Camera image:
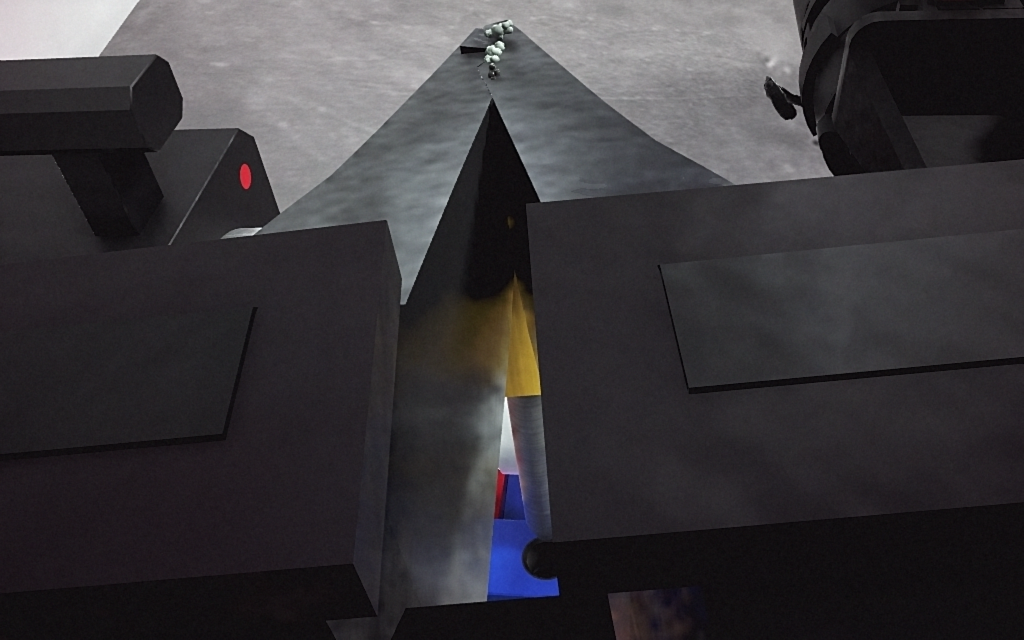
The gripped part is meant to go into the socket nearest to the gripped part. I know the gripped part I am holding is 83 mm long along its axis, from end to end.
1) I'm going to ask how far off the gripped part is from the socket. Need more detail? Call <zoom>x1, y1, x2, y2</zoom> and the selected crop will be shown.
<zoom>410, 400, 640, 630</zoom>
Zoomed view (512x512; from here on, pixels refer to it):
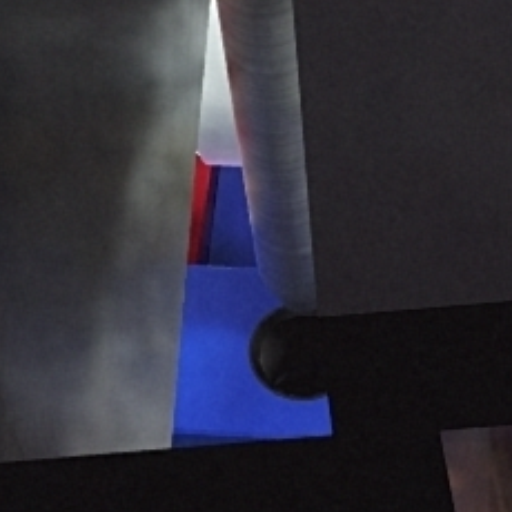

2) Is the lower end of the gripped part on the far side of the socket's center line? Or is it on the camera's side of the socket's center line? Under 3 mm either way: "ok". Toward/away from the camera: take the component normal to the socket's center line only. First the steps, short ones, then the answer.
Bottom at (302, 291), socket at (304, 350)
Gap along the axis ≈ 2.7 mm
Pushed straight in, it lands at (304, 308)
Its miss has a component of 41.3 px away from the camera
Scale that way ≈ 10.35 px/mm
Offset = 41.3 / 10.35 = 4.0 mm
=> Far side

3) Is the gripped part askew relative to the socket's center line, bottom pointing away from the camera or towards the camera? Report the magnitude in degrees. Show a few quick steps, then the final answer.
If it were straight, the gripped part would be seen about 33° from end-on
It's seen about 29° from end-on
Its back end leans 33 - 29 = 4° towards the camera, so its bottom points away from the camera
=> 4° away

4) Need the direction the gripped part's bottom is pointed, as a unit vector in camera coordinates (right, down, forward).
[0.09, 0.67, 0.74]
